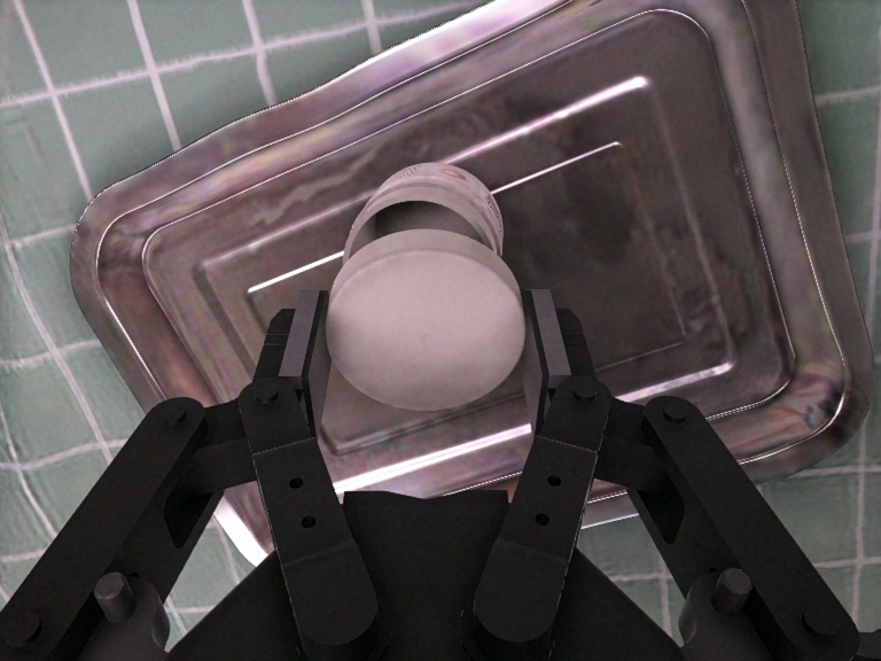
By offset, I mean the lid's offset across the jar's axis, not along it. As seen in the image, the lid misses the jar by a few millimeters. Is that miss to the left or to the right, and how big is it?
To the right, 5.9 mm
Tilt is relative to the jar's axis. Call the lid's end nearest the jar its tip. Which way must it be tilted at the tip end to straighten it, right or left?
right
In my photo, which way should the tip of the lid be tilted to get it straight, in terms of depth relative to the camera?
Away from the camera
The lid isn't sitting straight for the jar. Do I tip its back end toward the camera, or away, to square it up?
Toward
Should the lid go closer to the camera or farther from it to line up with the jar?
Closer
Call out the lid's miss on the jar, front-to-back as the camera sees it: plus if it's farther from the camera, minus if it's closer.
+4.7 mm
